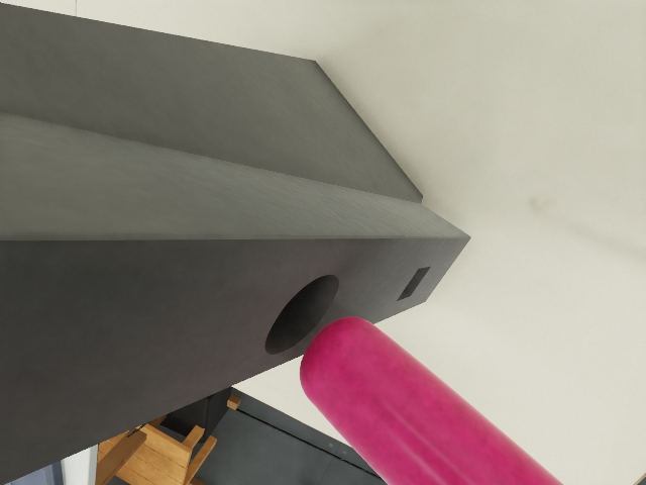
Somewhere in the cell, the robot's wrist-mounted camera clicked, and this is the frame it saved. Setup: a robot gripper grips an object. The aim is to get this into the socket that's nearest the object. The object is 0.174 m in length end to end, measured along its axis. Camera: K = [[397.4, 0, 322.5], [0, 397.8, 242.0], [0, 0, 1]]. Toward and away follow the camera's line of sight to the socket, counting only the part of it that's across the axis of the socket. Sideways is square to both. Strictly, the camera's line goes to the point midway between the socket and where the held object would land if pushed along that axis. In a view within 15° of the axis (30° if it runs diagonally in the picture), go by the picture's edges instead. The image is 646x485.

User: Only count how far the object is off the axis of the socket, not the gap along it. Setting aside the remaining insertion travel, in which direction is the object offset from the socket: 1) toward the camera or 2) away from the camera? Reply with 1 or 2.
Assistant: 2
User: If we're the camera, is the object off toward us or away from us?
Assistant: away from us
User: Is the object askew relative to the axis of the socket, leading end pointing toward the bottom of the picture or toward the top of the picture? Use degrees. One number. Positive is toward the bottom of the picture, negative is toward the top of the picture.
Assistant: 1
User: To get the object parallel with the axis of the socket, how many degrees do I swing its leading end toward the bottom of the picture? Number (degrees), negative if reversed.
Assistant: -1
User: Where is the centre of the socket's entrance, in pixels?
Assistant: (303, 315)
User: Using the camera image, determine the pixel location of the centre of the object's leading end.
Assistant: (317, 338)
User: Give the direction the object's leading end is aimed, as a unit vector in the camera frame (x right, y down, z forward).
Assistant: [-0.71, -0.56, 0.42]
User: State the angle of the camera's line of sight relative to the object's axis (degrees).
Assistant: 74°
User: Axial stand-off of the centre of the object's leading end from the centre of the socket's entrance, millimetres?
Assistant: 4 mm
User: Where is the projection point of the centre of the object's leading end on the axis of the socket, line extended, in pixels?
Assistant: (316, 327)
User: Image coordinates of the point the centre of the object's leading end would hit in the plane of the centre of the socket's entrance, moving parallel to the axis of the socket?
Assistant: (304, 326)
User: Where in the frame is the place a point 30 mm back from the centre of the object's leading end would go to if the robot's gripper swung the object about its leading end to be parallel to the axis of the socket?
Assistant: (423, 441)
